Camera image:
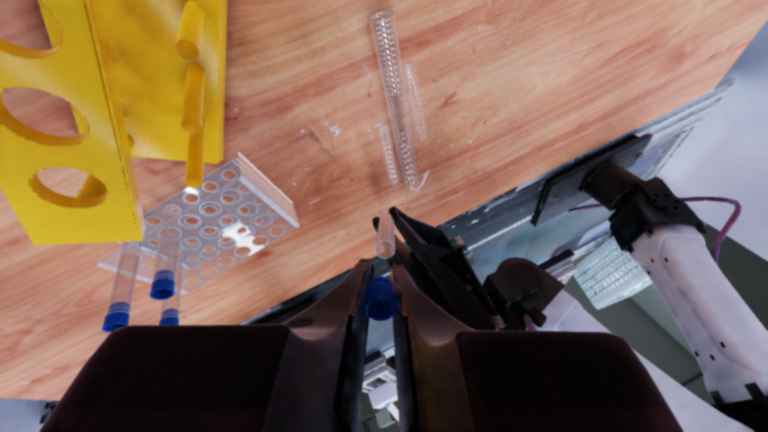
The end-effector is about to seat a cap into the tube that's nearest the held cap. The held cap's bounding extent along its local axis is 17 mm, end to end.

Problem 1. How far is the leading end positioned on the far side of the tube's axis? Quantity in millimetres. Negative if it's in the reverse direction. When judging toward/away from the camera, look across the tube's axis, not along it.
3
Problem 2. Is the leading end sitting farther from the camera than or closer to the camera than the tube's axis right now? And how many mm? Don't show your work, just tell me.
3 mm farther
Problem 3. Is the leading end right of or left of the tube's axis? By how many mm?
1 mm left
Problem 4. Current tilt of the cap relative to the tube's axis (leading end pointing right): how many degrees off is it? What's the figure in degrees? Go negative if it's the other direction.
-1
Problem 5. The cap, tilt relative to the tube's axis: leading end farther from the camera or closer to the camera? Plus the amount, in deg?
10° closer
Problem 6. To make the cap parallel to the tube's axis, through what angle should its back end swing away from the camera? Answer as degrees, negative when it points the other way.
-10
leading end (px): [380, 283]
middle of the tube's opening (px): [384, 249]
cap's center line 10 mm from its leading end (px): [380, 298]
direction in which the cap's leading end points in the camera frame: [0.02, -0.46, 0.89]
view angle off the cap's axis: 41°
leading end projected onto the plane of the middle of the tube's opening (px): [383, 254]
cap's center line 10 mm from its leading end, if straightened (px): [379, 295]
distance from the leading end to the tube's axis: 3 mm
